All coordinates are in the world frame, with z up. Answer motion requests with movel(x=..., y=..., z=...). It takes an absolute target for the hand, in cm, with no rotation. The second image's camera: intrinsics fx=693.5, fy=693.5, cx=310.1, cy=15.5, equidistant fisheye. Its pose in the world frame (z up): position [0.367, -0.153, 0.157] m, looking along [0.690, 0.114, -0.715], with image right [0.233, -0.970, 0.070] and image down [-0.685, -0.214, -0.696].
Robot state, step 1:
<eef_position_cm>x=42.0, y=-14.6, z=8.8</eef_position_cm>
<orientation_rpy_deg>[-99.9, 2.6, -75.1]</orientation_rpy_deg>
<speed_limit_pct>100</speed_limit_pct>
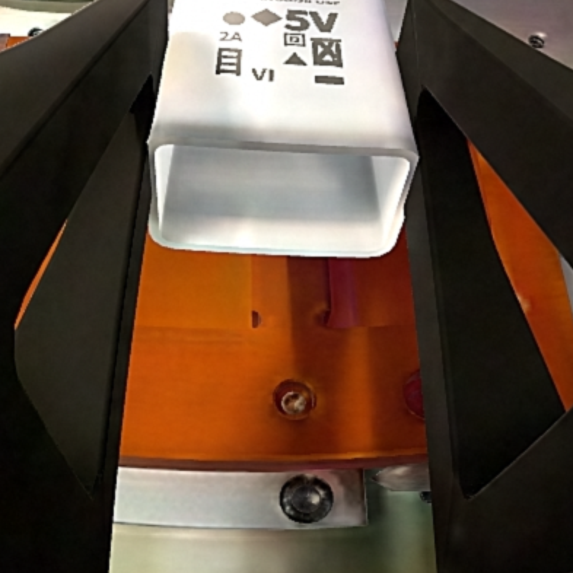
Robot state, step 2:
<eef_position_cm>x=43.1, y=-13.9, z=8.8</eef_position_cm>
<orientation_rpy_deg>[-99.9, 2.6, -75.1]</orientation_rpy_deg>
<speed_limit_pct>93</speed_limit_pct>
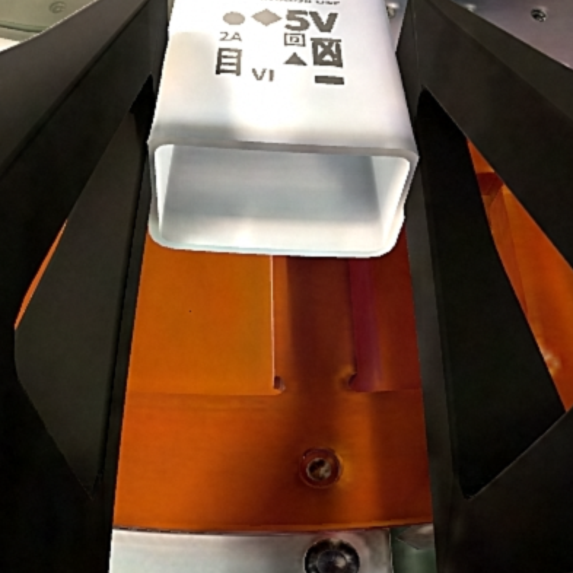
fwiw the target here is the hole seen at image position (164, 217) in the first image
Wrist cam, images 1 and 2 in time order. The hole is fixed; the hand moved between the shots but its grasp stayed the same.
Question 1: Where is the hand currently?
x=43.1, y=-13.9, z=8.8
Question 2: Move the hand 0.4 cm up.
movel(x=43.1, y=-13.9, z=9.2)
